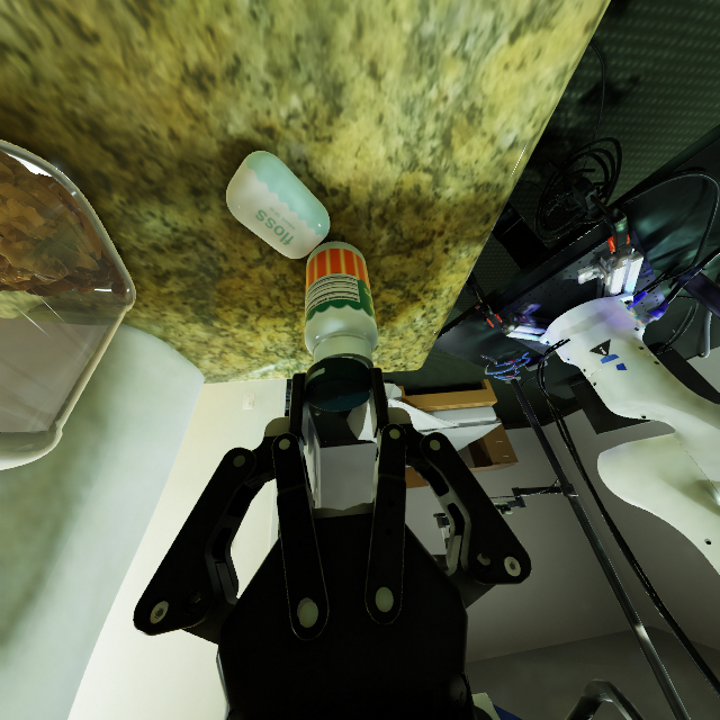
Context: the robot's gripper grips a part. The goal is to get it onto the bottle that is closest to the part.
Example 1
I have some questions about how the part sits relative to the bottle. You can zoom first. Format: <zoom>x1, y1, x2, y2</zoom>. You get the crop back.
<zoom>260, 290, 400, 430</zoom>
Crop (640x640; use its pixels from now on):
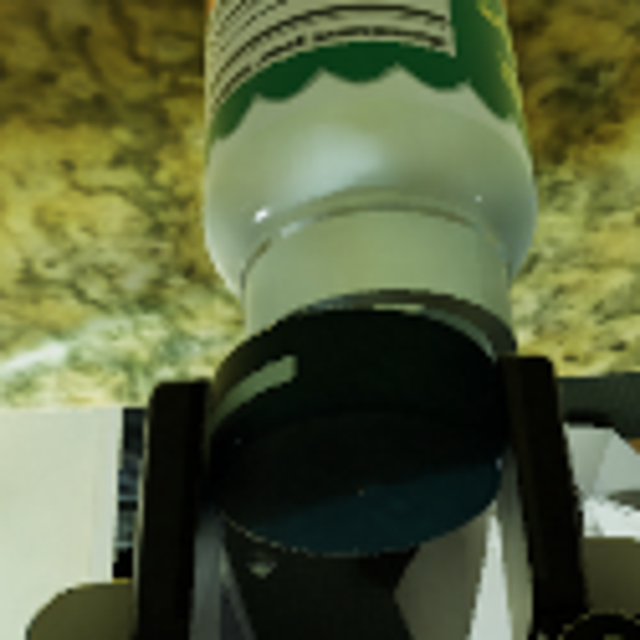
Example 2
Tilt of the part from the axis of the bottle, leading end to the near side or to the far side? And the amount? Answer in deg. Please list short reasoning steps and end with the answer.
Leading end at (356, 397)
10 mm back along its center line: (358, 459)
If it were straight, that would be at (360, 463)
The difference has a component of 3.3 px to the near side
At about 3.28 px/mm, that's 3.3 / 3.28 = 1.0 mm
Its back end leans asin(1.0 / 10) = 6° that way, so its leading end points to the far side
Answer: 6° to the far side
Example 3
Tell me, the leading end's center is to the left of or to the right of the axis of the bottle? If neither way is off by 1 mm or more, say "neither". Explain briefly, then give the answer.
Leading end at (356, 397), bottle at (383, 368)
Gap along the axis ≈ 3.2 mm
Pushed straight on, it lands at (354, 378)
Its miss has a component of 29.3 px left
Scale that way ≈ 7.12 px/mm
Offset = 29.3 / 7.12 = 4.1 mm
Answer: left
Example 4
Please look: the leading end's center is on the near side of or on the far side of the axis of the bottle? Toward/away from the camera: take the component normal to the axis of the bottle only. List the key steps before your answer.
Leading end at (356, 397), bottle at (383, 368)
Gap along the axis ≈ 3.2 mm
Pushed straight on, it lands at (354, 378)
Its miss has a component of 7.8 px to the far side
Scale that way ≈ 3.6 px/mm
Offset = 7.8 / 3.6 = 2.2 mm
Answer: far side
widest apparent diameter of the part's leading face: 291 px
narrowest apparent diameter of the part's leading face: 168 px
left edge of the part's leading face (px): (209, 407)
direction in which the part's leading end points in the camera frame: [-0.09, -0.78, 0.62]
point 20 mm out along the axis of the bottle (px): (394, 500)
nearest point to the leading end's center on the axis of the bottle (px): (384, 387)
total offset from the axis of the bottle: 4.7 mm
